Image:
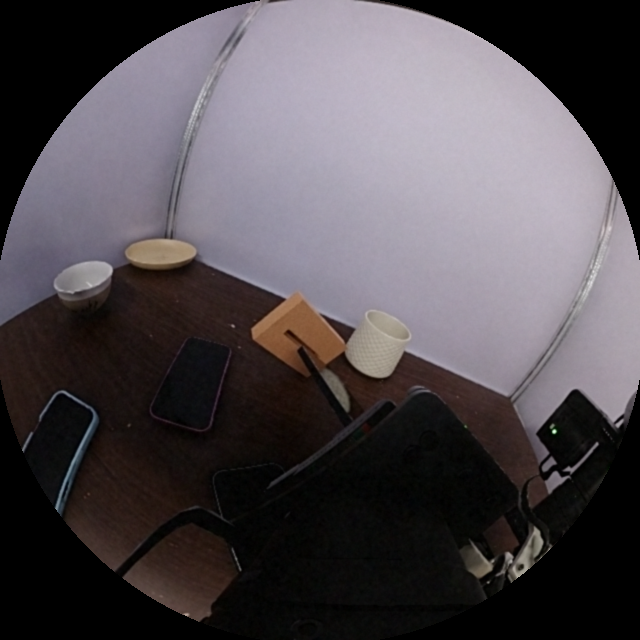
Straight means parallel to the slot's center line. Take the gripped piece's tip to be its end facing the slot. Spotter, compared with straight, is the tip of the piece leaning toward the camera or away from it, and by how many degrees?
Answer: Away from the camera, 6°

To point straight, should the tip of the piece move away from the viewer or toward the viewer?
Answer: toward

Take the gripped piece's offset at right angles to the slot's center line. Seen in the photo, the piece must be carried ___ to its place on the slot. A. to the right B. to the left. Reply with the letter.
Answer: B

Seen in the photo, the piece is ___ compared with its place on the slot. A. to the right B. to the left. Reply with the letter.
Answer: A

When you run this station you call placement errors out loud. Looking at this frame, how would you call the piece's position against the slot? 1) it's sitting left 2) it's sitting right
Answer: 2

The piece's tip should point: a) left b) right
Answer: b

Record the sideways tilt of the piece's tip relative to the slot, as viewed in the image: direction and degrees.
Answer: Left, 7°
